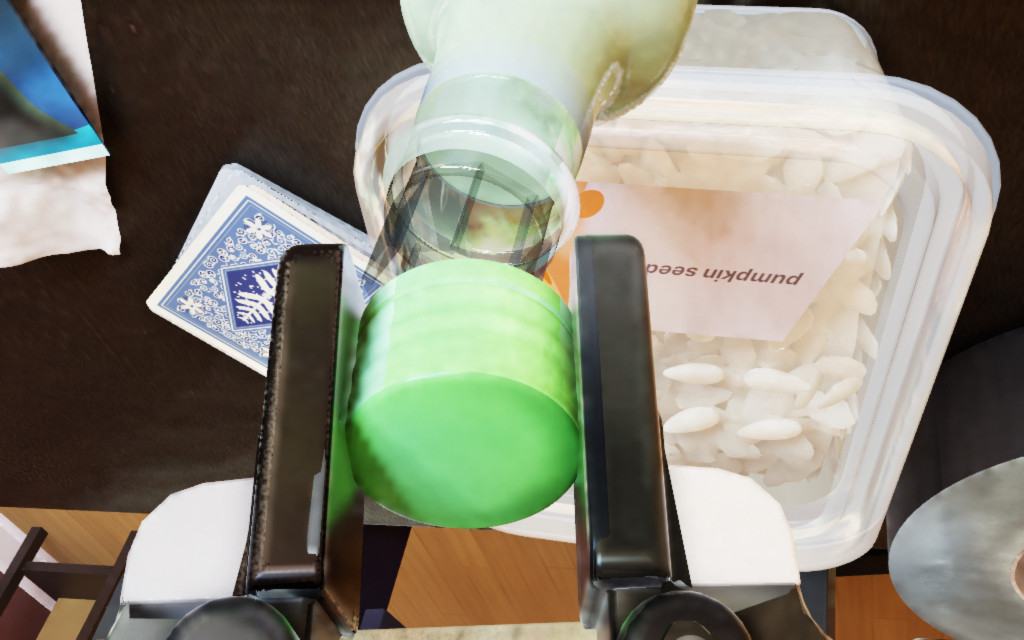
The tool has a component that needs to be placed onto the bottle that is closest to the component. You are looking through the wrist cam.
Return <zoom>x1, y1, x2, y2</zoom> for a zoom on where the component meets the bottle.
<zoom>250, 140, 670, 560</zoom>
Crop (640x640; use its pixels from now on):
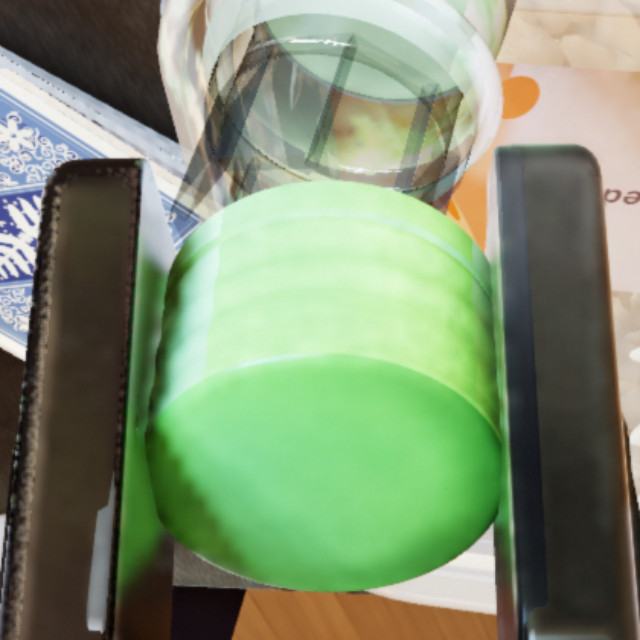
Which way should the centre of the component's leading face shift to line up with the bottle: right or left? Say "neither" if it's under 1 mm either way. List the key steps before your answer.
Leading end at (333, 307), bottle at (300, 246)
Gap along the axis ≈ 2.9 mm
Pushed straight on, it lands at (341, 279)
Its miss has a component of 49.6 px right
Scale that way ≈ 12.92 px/mm
Offset = 49.6 / 12.92 = 3.8 mm
Final answer: left
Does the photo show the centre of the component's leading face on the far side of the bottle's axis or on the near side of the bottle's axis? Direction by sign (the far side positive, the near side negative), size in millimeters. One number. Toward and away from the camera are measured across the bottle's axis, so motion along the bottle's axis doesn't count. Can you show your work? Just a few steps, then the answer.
Leading end at (333, 307), bottle at (300, 246)
Gap along the axis ≈ 2.9 mm
Pushed straight on, it lands at (341, 279)
Its miss has a component of 19.8 px to the far side
Scale that way ≈ 8.16 px/mm
Offset = 19.8 / 8.16 = 2.4 mm
Final answer: 2.4
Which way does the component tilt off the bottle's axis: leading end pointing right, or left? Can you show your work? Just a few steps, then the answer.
Leading end at (333, 307)
10 mm back along its center line: (328, 403)
If it were straight, that would be at (302, 412)
The difference has a component of 22.2 px right
At about 13.8 px/mm, that's 22.2 / 13.8 = 1.6 mm
Its back end leans asin(1.6 / 10) = 9° that way, so its leading end points left
Final answer: left
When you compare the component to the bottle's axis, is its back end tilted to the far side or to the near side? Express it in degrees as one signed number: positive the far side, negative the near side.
-10
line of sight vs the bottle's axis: 50°
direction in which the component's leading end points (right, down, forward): [0.00, -0.67, 0.74]
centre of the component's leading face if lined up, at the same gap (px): (291, 274)
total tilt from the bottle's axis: 13°
